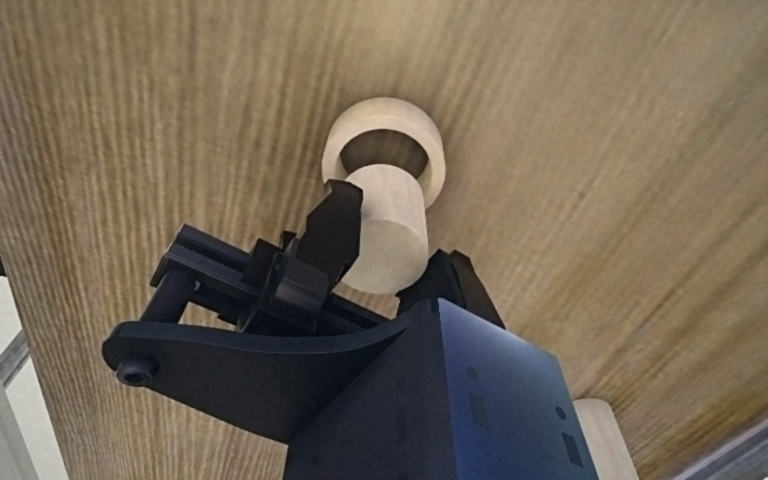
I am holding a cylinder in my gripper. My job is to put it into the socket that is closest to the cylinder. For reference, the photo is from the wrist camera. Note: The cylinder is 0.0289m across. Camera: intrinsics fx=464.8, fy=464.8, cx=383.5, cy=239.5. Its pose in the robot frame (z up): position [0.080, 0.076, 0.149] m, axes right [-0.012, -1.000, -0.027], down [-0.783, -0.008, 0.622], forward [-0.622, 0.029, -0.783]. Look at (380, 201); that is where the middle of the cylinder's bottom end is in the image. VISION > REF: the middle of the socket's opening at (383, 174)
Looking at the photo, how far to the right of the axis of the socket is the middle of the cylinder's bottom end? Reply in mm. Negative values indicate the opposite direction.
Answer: -0.3

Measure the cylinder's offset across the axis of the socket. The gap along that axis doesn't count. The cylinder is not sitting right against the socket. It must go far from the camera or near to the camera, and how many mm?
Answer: Near to the camera, by 9.2 mm.

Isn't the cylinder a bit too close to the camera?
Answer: No

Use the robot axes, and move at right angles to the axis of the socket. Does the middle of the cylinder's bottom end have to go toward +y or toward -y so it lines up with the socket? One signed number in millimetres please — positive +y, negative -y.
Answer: -0.9

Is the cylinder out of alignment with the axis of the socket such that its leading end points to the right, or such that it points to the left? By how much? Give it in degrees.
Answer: Left, 0.7 degrees

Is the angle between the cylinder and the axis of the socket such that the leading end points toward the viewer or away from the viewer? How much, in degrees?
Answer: Away, 0.8 degrees

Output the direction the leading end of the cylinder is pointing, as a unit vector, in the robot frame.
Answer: [-0.01, 0.01, -1.00]

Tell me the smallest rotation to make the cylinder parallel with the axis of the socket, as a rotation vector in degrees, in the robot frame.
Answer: [-1, -1, 0]

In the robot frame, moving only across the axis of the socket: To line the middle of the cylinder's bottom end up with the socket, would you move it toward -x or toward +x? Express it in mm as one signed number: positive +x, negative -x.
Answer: 9.1

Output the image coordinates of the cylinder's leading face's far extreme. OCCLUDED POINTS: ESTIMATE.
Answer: (378, 235)

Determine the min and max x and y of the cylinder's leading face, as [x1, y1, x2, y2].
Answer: [338, 164, 423, 235]

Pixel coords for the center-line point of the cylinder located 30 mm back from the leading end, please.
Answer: (378, 258)

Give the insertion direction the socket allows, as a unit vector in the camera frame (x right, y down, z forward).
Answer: [0.03, -0.62, 0.78]

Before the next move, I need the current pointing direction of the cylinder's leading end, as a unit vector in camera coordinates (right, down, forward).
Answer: [0.01, -0.61, 0.79]

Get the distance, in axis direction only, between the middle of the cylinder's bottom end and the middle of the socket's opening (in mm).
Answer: 2.5 mm

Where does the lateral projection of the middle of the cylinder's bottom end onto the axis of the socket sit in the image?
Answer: (383, 178)

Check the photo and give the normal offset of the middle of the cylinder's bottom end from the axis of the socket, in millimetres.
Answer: 9.2 mm
